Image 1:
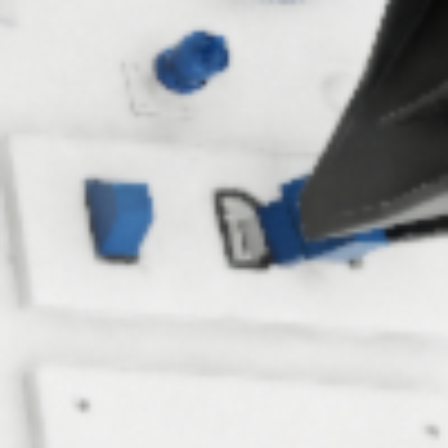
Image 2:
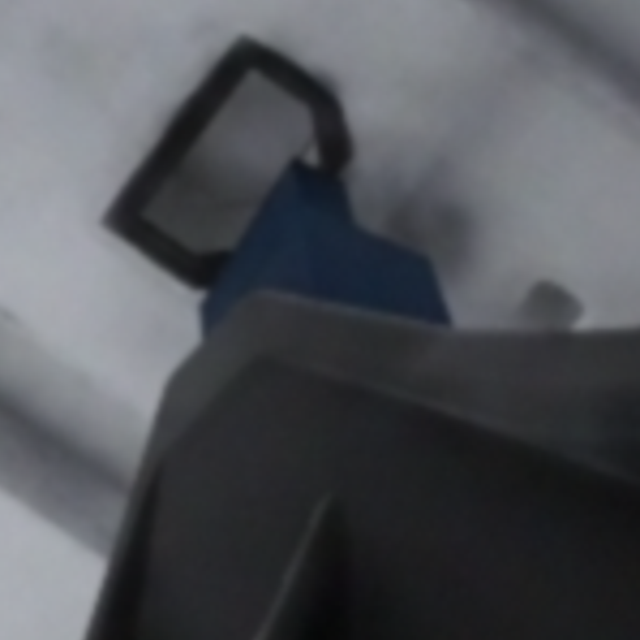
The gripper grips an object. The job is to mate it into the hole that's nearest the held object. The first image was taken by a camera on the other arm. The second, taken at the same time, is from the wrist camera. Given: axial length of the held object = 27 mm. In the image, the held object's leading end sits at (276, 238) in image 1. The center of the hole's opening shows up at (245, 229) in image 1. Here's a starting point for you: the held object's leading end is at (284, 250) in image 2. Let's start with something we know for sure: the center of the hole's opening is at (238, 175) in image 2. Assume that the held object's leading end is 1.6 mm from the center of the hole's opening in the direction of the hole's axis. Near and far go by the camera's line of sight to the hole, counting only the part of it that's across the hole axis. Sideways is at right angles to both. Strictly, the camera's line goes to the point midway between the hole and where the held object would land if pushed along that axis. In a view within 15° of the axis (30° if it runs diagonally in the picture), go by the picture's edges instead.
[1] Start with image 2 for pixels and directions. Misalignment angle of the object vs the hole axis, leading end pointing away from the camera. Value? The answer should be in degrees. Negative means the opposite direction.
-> -1
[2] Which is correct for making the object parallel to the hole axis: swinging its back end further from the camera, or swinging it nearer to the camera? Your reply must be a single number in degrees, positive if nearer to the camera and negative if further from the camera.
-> 1
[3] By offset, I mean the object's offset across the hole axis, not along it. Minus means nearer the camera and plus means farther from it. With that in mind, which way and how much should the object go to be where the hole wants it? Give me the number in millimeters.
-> -4.7 mm
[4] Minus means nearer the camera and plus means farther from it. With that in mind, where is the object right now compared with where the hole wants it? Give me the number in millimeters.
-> +4.7 mm
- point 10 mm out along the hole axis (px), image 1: (267, 218)
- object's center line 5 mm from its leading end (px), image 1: (291, 232)
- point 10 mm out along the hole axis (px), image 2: (219, 232)
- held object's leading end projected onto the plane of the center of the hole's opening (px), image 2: (286, 241)
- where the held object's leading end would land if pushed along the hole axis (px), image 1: (272, 240)
